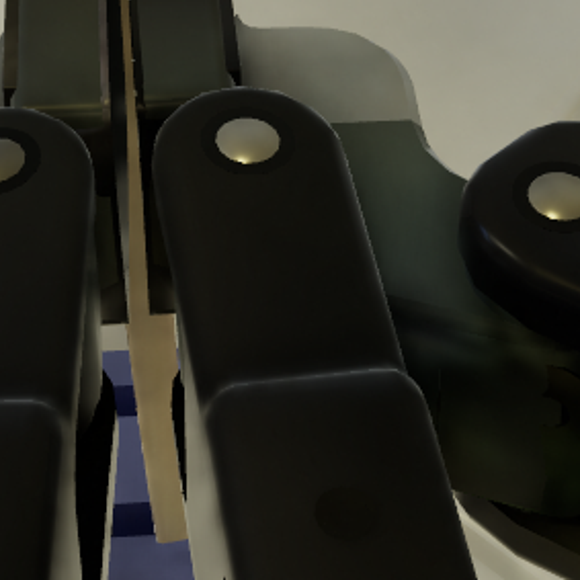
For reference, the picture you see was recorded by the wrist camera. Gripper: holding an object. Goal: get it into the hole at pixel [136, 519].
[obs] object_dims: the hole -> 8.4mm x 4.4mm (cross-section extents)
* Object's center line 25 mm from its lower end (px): (169, 463)

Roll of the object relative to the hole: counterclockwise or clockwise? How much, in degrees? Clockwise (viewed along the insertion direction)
6° counterclockwise

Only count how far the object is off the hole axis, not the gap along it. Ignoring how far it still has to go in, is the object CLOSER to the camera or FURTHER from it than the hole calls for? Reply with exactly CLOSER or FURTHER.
CLOSER

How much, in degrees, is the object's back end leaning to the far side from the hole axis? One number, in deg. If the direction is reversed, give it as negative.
-1
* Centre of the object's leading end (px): (175, 536)
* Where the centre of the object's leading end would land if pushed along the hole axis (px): (176, 552)

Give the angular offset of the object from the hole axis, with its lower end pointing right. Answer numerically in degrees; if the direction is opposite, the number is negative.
1

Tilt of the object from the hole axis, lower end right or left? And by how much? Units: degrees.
1° right
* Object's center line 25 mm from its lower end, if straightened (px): (173, 460)
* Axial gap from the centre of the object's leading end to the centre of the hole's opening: 6 mm
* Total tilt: 1°
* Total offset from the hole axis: 7 mm
